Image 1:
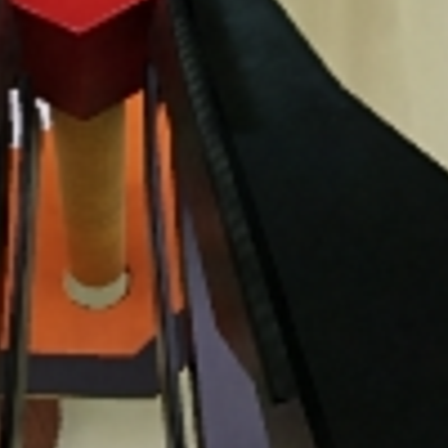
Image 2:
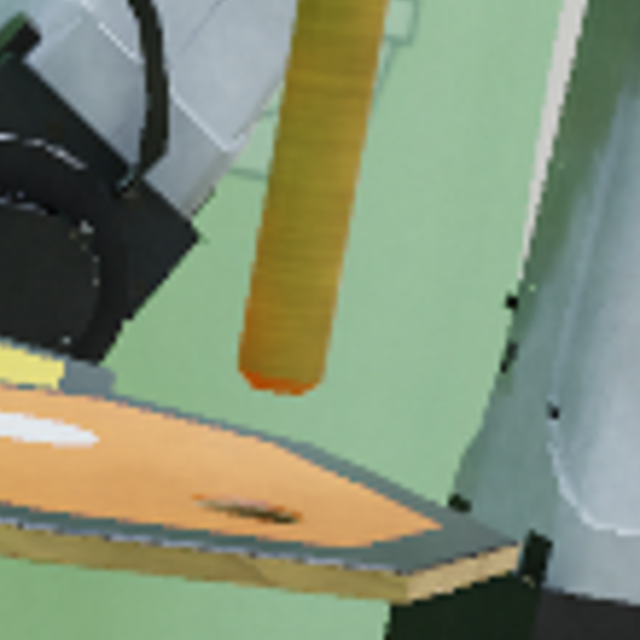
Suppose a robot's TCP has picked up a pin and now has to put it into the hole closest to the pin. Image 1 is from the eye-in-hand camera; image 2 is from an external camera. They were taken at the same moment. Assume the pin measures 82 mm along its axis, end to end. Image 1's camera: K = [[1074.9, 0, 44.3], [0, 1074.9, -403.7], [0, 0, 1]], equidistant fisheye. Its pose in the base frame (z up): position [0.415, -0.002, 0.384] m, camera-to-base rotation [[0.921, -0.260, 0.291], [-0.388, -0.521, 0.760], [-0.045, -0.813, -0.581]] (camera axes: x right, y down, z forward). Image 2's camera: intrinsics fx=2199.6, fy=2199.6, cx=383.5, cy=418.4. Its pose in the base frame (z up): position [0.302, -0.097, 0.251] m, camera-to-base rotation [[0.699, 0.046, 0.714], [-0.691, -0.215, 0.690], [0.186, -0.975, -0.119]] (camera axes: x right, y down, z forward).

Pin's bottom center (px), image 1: (97, 266)
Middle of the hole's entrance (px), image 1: (96, 279)
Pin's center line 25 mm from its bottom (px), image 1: (93, 204)
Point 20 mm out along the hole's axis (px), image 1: (95, 236)
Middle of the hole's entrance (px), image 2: (247, 509)
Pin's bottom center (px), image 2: (277, 390)
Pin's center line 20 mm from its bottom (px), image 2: (314, 168)
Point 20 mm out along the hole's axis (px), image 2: (287, 293)
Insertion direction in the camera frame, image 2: [-0.19, 0.98, 0.12]
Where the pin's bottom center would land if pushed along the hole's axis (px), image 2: (254, 513)
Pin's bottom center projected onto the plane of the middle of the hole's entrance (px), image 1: (97, 289)
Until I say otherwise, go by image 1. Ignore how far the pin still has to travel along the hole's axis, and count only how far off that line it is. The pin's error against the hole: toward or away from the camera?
Toward
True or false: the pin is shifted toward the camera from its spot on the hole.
True
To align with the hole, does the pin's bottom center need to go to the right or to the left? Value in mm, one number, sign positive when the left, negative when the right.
0.1
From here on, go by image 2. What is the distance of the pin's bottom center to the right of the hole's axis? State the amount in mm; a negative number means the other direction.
0.7
